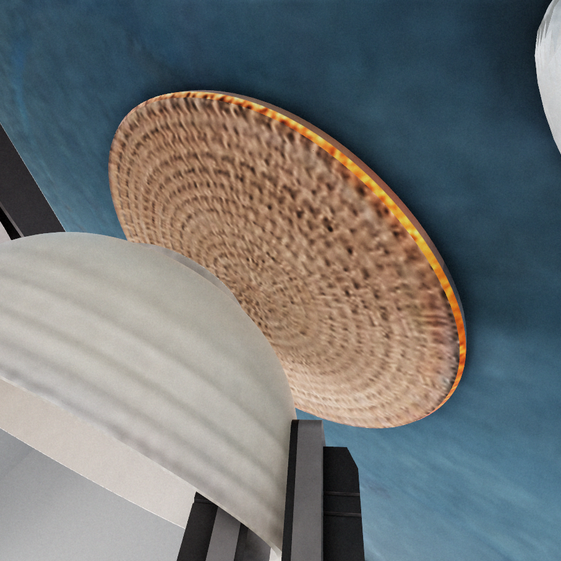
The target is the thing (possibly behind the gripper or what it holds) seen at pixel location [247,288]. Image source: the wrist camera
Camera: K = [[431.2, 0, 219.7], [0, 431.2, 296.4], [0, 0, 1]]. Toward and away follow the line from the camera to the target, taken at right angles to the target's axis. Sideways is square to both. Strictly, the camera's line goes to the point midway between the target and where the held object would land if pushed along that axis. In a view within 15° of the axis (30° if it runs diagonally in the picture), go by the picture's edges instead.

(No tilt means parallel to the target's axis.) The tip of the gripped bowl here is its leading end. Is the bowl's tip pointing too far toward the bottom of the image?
No
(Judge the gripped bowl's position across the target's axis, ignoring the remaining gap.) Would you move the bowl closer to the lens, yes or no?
No
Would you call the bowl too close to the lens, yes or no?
Yes
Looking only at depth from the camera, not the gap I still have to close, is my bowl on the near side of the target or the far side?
It's on the near side.
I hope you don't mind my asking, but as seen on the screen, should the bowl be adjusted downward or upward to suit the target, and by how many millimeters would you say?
Downward, 15.6 mm
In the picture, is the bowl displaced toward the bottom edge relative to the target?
No
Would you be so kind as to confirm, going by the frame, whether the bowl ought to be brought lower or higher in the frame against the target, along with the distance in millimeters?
Lower, 15.6 mm
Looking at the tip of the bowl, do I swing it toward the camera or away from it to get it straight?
Toward
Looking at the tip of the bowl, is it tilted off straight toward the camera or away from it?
Away
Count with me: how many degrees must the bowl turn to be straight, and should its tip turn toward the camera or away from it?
5 degrees, toward the camera.
